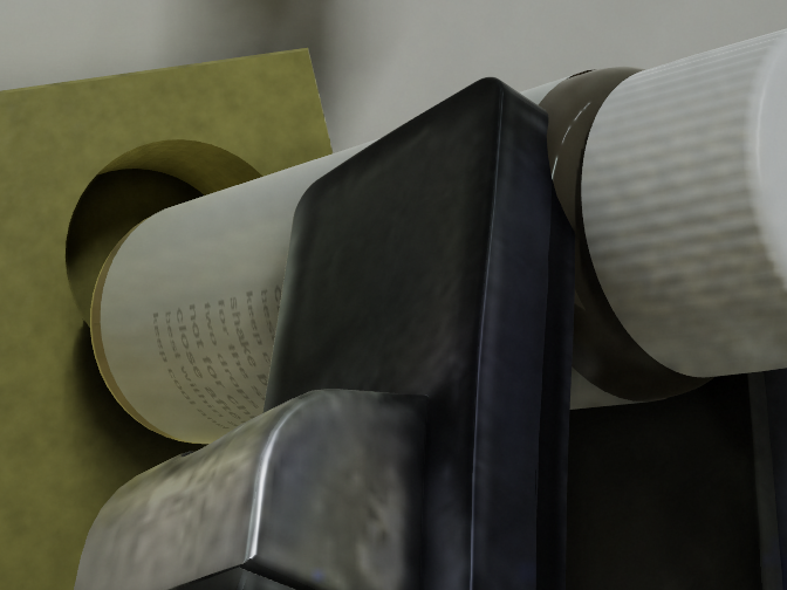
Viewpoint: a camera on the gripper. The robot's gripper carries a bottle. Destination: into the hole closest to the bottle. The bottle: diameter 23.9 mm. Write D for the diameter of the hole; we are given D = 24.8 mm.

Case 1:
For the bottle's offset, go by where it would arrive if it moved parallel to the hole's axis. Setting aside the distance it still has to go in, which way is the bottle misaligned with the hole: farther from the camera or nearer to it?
Nearer
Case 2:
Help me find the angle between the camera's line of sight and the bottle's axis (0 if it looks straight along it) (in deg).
32.0°
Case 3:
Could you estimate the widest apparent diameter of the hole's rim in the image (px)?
237 px
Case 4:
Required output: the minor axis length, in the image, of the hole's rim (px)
228 px
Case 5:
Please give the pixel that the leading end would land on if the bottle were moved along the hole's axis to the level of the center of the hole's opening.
(176, 329)
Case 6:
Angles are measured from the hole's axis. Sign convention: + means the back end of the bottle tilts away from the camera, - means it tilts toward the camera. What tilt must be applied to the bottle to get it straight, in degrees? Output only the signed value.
-13.3
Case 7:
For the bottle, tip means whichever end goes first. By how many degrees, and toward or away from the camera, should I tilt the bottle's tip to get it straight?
13.3 degrees, away from the camera.
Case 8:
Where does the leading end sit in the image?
(190, 325)
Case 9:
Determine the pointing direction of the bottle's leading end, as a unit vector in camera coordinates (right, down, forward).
[-0.68, 0.20, 0.71]
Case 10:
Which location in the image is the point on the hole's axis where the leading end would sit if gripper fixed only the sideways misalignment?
(199, 250)
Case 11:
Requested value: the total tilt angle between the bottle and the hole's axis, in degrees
13.6°
